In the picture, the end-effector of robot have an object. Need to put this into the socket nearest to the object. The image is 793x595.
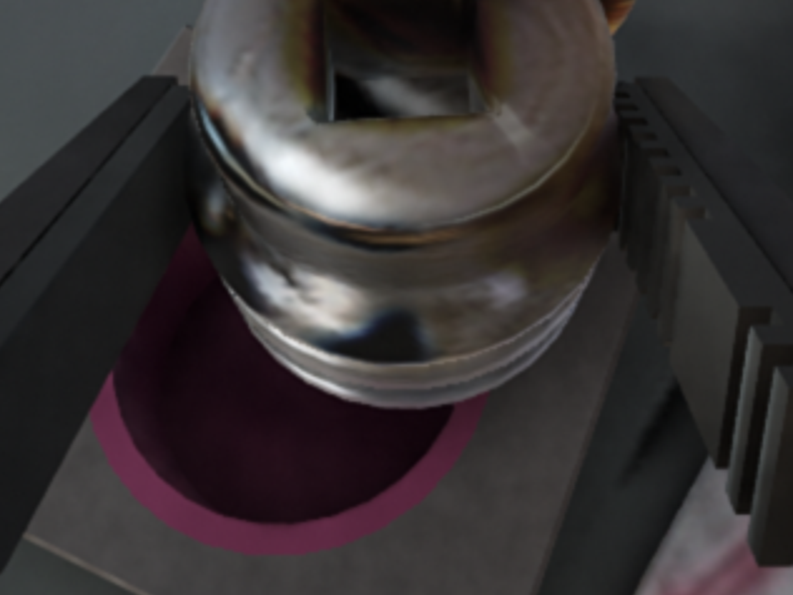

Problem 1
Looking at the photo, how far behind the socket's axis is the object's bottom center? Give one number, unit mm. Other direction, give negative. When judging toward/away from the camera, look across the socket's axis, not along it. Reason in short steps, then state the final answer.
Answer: Bottom at (408,224), socket at (292,333)
Gap along the axis ≈ 12.9 mm
Pushed straight in, it lands at (411,262)
Its miss has a component of 37.3 px away from the viewer
Scale that way ≈ 7.48 px/mm
Offset = 37.3 / 7.48 = 5.0 mm
=> 5.0
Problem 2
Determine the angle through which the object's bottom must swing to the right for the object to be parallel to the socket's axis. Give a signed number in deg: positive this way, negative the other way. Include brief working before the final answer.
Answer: Bottom at (408,224)
30 mm back along its center line: (405,92)
If it were straight, that would be at (400,95)
The difference has a component of 4.8 px to the right
At about 11.25 px/mm, that's 4.8 / 11.25 = 0.4 mm
Its rear end leans asin(0.4 / 30) = 1° that way, so its bottom points to the left
=> 1
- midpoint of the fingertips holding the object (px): (407,134)
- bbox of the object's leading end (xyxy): [223, 70, 589, 410]
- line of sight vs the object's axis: 23 degrees
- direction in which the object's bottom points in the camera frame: [-0.03, 0.46, 0.89]
